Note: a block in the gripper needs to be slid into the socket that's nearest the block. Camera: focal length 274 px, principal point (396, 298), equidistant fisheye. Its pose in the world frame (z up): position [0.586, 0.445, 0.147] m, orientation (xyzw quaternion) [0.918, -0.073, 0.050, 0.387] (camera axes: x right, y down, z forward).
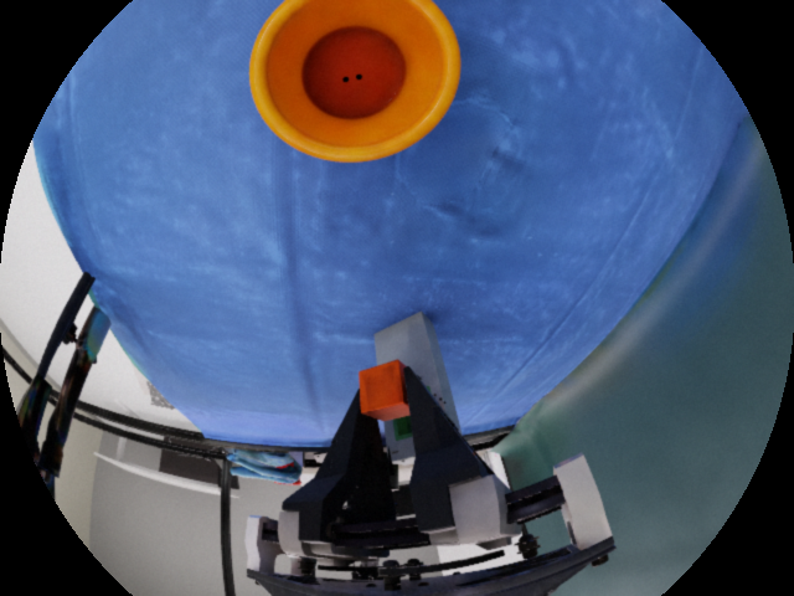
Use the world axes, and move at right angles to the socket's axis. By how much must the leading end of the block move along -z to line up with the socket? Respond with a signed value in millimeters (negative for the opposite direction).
-1.7

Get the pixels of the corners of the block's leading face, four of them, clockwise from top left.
(379, 384), (415, 373), (422, 412), (382, 421)

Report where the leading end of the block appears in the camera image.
(399, 397)

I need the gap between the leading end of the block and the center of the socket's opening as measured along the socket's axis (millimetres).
27.5 mm

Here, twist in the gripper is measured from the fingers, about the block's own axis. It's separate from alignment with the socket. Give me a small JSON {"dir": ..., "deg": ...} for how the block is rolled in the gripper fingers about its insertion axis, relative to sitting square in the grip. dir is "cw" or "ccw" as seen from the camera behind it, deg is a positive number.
{"dir": "cw", "deg": 4.5}

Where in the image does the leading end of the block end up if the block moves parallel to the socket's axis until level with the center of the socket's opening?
(420, 408)

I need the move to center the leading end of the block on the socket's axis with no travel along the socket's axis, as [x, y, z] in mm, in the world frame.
[-5.5, -2.6, 1.7]

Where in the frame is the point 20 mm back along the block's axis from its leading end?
(383, 388)

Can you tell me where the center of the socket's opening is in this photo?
(412, 413)

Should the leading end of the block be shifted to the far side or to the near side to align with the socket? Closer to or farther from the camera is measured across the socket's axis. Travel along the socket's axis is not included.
Far side

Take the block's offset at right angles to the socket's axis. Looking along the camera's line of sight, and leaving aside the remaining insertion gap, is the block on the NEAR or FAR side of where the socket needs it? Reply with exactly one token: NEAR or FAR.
NEAR

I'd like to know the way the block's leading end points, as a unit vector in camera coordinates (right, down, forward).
[0.44, 0.54, 0.72]

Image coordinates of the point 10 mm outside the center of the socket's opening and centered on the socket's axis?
(405, 410)

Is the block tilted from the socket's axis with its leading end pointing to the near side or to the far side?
Far side

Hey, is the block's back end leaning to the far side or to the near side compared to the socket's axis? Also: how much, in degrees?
Near side, 5.4°

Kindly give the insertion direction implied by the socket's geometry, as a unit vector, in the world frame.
[0.43, -0.90, 0.00]

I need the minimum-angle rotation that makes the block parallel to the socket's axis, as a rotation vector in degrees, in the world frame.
[-3, -1, 4]
